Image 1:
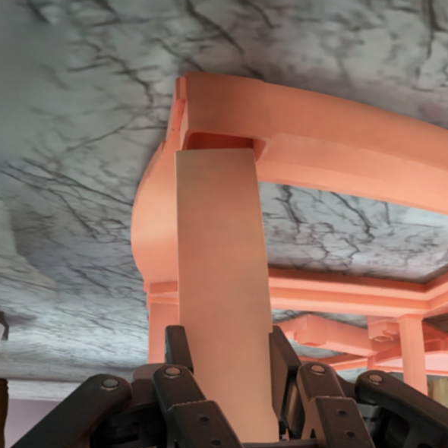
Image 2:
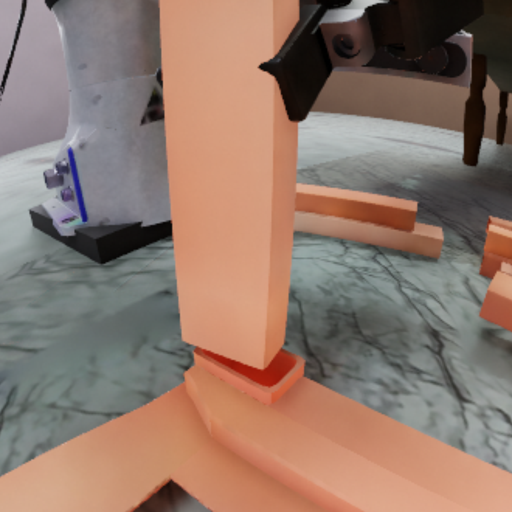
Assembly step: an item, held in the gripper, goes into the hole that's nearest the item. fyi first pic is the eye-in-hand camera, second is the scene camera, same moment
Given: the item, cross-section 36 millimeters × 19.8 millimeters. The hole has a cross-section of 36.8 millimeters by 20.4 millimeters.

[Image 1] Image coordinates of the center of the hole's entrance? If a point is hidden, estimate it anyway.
(225, 148)
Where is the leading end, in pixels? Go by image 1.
(214, 161)
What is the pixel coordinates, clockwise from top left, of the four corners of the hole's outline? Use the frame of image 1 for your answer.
(190, 130), (268, 140), (256, 164), (183, 156)
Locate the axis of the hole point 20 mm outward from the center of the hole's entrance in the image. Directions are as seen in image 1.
(227, 182)
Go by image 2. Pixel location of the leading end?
(233, 340)
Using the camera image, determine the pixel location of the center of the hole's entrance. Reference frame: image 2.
(248, 355)
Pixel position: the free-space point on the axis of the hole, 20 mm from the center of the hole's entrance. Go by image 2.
(247, 313)
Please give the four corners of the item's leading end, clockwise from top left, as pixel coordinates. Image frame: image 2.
(180, 340), (207, 315), (285, 340), (263, 370)
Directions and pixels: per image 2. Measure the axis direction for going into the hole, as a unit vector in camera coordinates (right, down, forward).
[0.06, 0.84, 0.55]
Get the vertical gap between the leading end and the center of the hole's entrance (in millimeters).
6.9 mm
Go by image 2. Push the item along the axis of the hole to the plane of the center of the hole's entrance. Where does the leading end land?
(233, 354)
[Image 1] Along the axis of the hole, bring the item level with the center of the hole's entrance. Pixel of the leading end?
(213, 150)
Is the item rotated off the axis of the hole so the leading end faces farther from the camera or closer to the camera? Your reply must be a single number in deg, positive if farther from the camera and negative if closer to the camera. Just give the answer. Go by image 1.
1
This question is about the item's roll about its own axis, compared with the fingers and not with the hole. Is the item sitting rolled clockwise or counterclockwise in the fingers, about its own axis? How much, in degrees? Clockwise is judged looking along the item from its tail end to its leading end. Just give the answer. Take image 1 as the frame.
counterclockwise, 8 degrees
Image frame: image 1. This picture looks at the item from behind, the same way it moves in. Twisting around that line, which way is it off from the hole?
Counterclockwise.
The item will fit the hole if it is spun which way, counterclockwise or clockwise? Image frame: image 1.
clockwise
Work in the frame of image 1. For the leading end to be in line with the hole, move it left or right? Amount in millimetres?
right, 5.6 mm
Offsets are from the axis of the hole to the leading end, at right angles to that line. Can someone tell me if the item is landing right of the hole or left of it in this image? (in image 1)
It's landing left of it.
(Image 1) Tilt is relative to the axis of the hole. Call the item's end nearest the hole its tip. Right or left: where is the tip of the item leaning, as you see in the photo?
left
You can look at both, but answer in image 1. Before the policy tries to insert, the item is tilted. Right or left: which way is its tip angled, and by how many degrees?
Left, 2 degrees
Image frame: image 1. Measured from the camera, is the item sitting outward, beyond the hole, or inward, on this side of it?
Outward
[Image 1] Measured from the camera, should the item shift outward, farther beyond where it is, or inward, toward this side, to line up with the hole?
Inward
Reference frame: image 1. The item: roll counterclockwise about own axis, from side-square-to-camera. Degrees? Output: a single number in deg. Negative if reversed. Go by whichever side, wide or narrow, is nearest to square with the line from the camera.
-3
